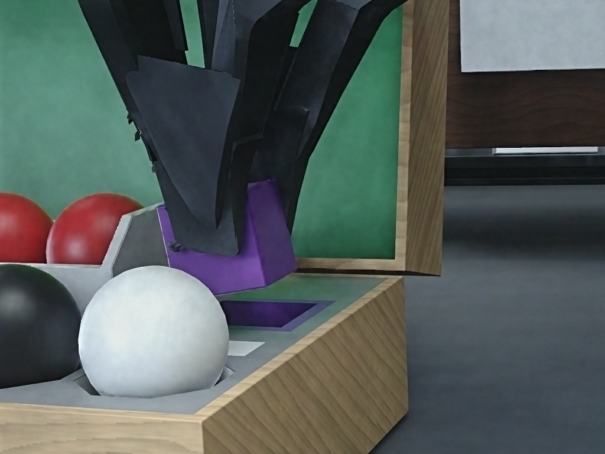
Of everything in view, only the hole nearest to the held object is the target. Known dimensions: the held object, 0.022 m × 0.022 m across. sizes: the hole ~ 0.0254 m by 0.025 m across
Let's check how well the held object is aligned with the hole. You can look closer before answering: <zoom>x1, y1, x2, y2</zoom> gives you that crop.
<zoom>110, 204, 360, 454</zoom>
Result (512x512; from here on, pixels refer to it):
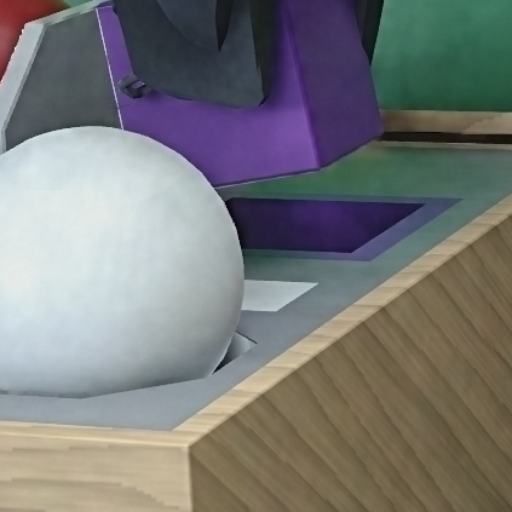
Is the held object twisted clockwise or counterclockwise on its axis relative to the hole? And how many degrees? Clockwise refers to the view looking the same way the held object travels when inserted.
3° counterclockwise
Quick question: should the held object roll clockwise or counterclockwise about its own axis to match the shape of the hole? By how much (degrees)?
3° clockwise
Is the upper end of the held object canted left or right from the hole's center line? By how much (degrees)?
9° left
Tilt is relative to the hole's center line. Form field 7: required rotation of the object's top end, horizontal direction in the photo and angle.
Right, 9°
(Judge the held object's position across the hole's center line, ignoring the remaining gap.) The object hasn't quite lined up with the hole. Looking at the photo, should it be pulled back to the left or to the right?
It should be pulled back to the right.
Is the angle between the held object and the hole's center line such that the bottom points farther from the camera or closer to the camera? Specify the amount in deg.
5° closer
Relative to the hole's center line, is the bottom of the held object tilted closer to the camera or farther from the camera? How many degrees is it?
5° closer
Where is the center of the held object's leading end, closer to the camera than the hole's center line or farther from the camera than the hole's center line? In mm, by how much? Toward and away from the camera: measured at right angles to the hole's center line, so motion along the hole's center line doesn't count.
12 mm closer
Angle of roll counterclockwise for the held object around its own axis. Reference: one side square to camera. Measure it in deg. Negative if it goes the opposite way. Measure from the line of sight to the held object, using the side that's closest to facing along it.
-22
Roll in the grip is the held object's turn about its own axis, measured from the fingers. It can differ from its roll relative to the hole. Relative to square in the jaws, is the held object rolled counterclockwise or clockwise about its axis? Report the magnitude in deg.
7° counterclockwise
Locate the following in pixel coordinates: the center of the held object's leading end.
(263, 168)
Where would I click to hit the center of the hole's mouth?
(289, 224)
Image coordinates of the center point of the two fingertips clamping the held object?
(212, 70)
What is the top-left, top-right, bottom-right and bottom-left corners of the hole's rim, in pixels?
(143, 244), (235, 196), (428, 204), (348, 253)
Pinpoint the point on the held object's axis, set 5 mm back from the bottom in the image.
(254, 124)
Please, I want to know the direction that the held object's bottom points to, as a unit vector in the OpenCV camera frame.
[0.20, 0.98, 0.08]
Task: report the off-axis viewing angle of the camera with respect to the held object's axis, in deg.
83
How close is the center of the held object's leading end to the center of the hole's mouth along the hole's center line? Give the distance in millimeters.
9 mm
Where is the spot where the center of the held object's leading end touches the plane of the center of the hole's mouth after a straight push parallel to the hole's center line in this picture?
(268, 249)
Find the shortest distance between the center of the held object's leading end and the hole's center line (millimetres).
13
